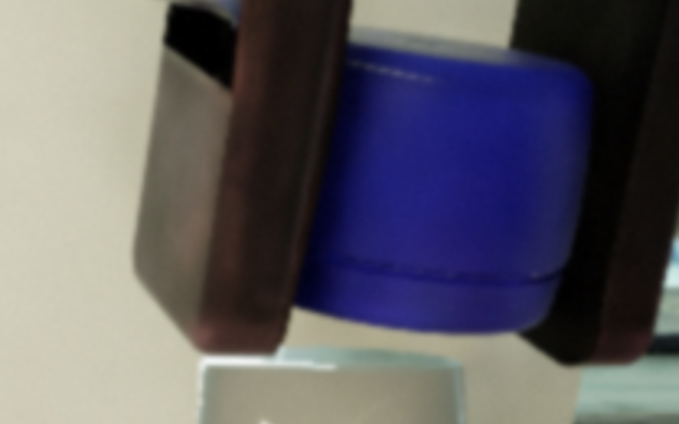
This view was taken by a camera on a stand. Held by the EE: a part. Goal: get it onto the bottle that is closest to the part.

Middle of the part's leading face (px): (385, 291)
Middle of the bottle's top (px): (333, 361)
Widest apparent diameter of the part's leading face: 327 px
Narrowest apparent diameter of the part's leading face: 70 px
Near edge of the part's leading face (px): (384, 330)
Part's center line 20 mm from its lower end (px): (422, 64)
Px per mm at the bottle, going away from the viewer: 1.5
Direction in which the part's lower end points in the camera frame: [-0.14, 0.96, 0.24]
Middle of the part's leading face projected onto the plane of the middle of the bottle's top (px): (384, 359)
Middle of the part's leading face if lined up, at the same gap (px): (334, 292)
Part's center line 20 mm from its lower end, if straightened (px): (391, 61)
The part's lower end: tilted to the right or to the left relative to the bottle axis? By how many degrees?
Left, 7 deg
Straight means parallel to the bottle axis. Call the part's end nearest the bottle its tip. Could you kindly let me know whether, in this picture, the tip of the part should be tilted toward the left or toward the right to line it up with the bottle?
The tip should be tilted toward the right.
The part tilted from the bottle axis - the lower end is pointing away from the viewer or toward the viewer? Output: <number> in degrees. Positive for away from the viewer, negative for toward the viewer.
8
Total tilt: 11 deg
